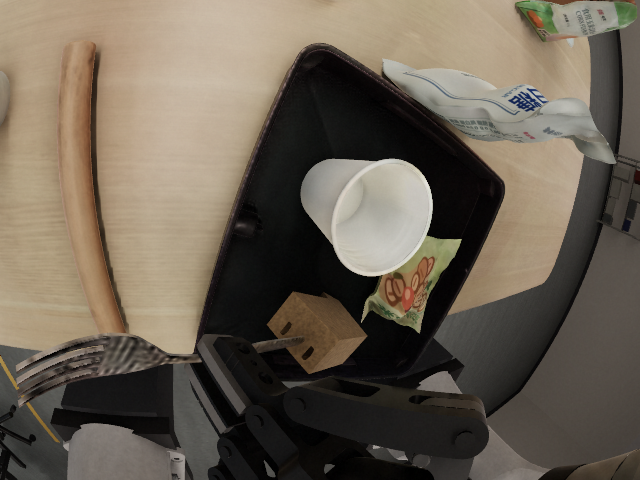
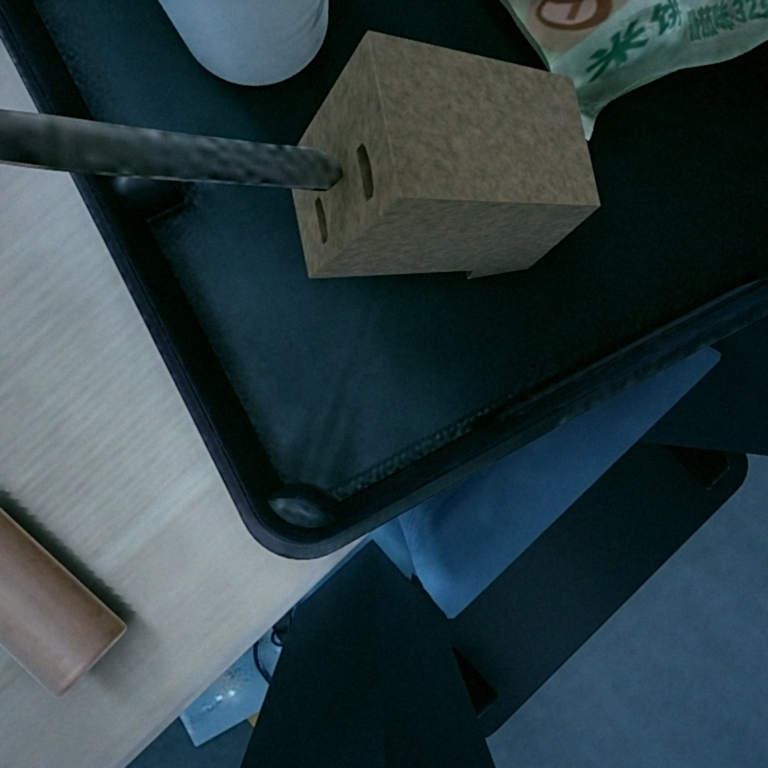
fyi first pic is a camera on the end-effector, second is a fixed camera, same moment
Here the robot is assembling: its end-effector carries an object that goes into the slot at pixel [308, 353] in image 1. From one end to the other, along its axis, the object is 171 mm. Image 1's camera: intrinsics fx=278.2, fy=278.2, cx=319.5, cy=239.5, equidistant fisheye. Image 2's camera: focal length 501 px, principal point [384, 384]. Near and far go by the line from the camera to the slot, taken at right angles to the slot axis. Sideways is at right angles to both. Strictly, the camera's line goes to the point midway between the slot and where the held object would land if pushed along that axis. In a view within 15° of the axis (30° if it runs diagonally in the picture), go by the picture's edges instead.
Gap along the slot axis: 1 mm
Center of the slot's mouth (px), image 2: [365, 171]
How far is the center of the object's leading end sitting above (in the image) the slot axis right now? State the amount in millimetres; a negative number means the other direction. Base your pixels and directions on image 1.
10
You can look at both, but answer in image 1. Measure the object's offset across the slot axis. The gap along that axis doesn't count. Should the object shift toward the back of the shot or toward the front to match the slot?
Toward the front
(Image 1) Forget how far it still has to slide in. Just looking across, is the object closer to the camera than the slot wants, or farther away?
farther away
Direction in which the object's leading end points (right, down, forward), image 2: [0.82, -0.15, 0.56]
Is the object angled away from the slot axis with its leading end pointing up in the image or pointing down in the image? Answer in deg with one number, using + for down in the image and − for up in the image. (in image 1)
-3
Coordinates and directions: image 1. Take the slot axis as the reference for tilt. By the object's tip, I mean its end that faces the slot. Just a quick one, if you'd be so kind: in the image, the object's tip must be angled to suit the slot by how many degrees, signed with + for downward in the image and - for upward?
+3°
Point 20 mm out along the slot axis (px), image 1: [292, 356]
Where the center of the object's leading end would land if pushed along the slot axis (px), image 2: [344, 171]
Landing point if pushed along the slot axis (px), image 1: [304, 340]
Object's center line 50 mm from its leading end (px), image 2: [94, 145]
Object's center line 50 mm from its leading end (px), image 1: [261, 348]
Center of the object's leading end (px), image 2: [340, 170]
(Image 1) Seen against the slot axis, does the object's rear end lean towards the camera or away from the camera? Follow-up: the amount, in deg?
Towards, 2°
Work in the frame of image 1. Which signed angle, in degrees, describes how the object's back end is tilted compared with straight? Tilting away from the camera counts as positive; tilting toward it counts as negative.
-2°
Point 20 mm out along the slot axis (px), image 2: [277, 165]
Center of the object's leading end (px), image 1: [303, 340]
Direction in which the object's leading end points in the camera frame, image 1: [0.41, 0.22, 0.88]
